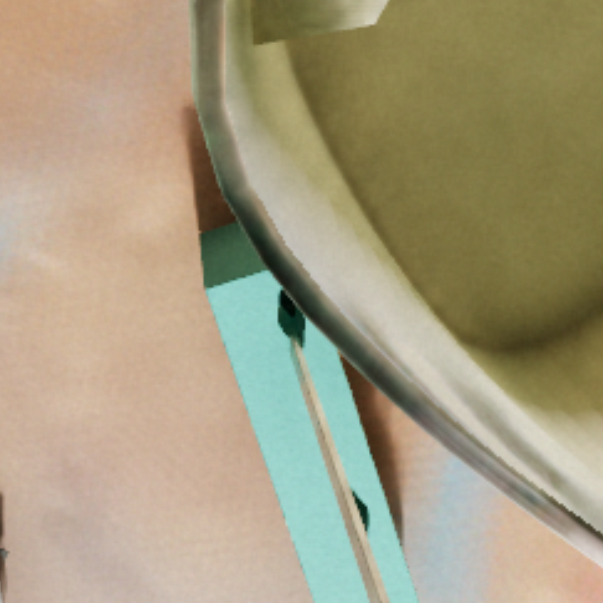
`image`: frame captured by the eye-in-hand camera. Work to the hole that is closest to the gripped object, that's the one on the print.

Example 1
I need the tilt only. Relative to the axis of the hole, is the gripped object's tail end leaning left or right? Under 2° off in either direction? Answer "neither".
neither

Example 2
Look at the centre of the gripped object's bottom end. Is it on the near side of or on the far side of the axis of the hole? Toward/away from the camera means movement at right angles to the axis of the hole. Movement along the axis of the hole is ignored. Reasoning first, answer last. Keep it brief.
Leading end at (295, 350), hole at (291, 320)
Gap along the axis ≈ 1.0 mm
Pushed straight in, it lands at (294, 348)
Its miss has a component of 28.0 px to the far side
Scale that way ≈ 5.68 px/mm
Offset = 28.0 / 5.68 = 4.9 mm
=> Far side

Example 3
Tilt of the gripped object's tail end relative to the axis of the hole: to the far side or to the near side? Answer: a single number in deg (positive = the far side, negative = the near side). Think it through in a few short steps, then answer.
Leading end at (295, 350)
50 mm back along its center line: (332, 477)
If it were straight, that would be at (329, 485)
The difference has a component of 7.3 px to the near side
At about 6.79 px/mm, that's 7.3 / 6.79 = 1.1 mm
Its tail end leans asin(1.1 / 50) = 1° that way, so its leading end points to the far side
=> -1
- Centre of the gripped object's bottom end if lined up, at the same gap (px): (291, 322)
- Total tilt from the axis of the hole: 1°
